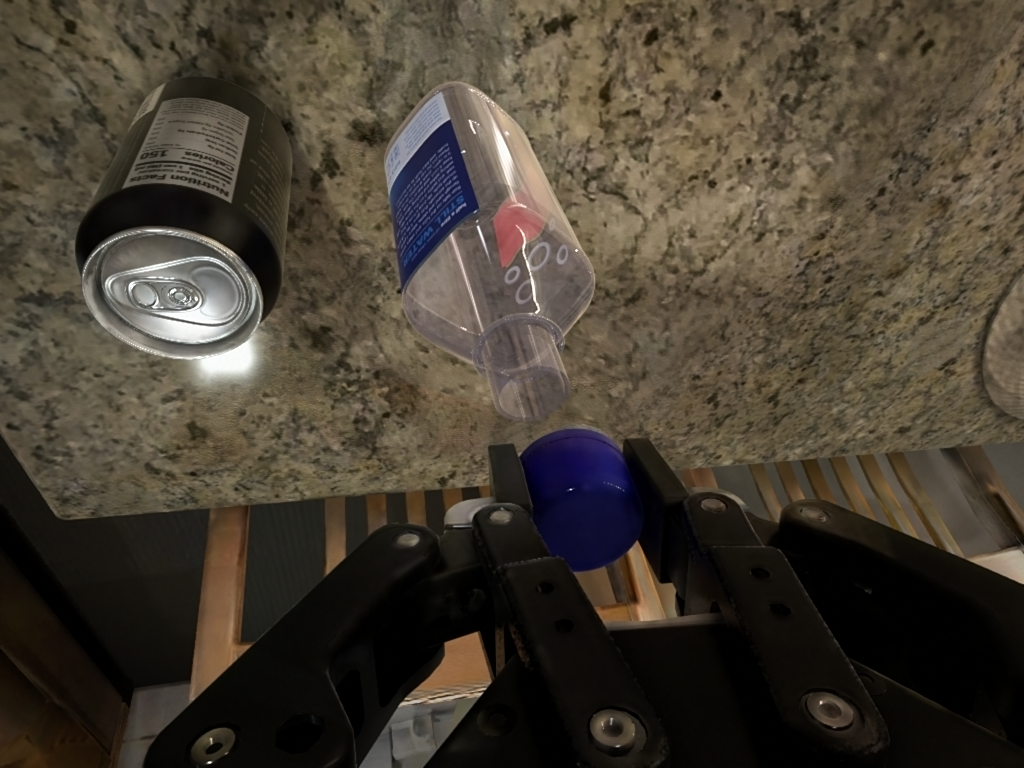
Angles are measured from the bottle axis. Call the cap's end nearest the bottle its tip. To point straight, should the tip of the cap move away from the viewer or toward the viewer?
toward
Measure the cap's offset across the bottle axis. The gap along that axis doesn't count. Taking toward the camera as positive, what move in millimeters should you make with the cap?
-7 mm
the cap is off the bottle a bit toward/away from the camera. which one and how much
toward, 7 mm
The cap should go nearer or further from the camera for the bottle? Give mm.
Further, 7 mm.
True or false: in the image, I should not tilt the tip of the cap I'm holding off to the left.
False
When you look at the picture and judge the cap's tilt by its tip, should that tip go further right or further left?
The tip should go further left.
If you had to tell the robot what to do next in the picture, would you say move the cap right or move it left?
I'd say move it left.
